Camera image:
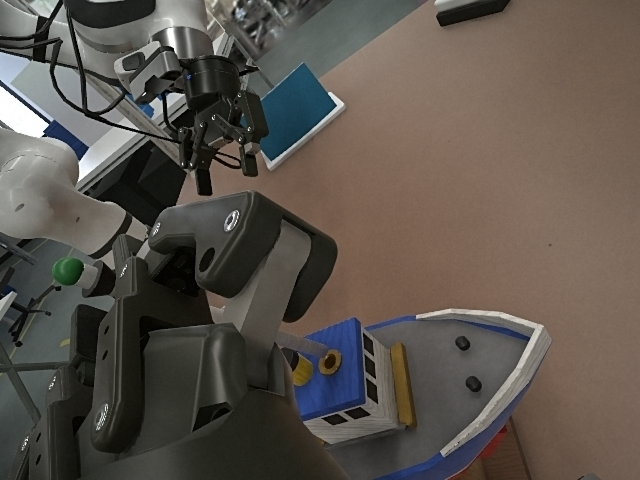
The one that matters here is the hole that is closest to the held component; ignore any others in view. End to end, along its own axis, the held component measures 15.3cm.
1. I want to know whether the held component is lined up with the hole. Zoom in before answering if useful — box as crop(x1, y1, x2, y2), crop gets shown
crop(270, 300, 370, 400)
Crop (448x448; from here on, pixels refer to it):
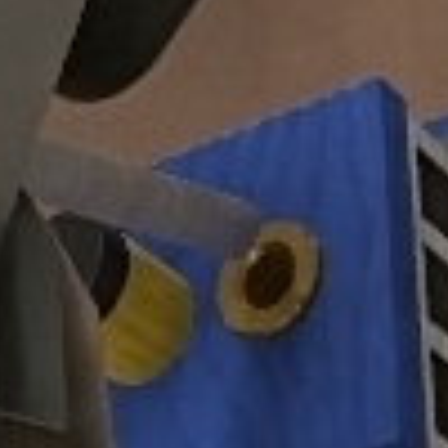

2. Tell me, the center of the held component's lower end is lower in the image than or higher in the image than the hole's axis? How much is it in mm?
Higher, 3.1 mm

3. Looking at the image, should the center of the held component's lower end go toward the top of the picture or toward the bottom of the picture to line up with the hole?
Down

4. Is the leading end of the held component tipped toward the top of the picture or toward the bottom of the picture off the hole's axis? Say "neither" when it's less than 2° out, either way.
Up

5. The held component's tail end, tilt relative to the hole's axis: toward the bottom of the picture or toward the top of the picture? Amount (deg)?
Down, 13.6°

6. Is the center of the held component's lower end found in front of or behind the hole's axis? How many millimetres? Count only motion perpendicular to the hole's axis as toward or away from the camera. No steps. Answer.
In front, 2.8 mm
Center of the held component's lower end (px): (246, 233)
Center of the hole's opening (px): (264, 276)
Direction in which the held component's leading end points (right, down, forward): [0.67, 0.38, 0.64]
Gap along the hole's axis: 10.4 mm
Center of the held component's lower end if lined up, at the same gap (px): (221, 243)
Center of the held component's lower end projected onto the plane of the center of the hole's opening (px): (289, 266)
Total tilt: 14.0°
